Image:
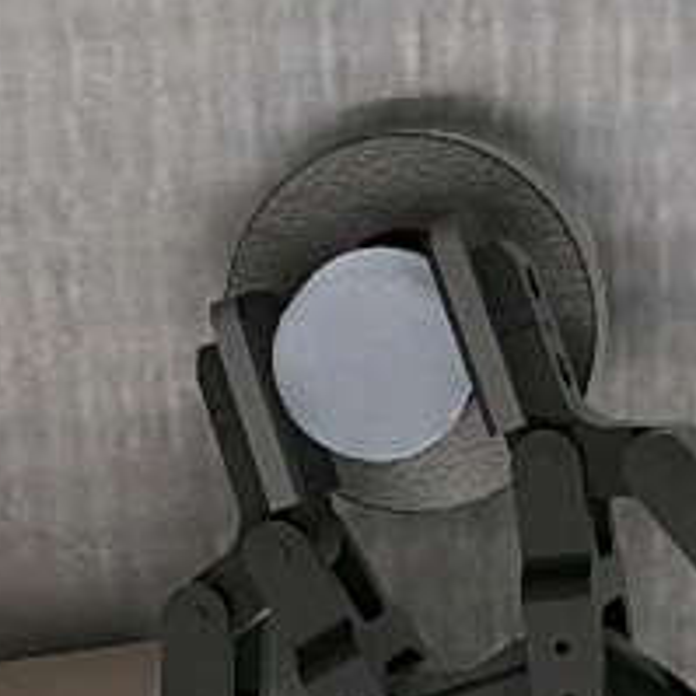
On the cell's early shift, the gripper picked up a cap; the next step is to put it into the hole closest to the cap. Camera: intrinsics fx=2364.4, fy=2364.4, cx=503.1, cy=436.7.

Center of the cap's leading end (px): (386, 339)
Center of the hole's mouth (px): (406, 326)
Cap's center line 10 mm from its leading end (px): (376, 356)
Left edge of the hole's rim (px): (312, 323)
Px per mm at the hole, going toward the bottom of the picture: 5.4
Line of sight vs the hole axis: 14.9°
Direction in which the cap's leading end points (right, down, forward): [0.13, -0.33, 0.93]
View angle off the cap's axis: 19.9°
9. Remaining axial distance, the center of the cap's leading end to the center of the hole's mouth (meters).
Unclear from nearly end-on: roughly 0.0000 to 0.0430 m. A look from the side would settle it.
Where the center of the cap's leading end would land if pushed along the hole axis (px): (405, 329)
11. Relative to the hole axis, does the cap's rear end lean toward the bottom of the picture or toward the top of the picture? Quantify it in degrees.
9.7° down
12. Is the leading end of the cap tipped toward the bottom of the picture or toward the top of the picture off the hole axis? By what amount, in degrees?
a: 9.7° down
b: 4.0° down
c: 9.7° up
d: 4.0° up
c
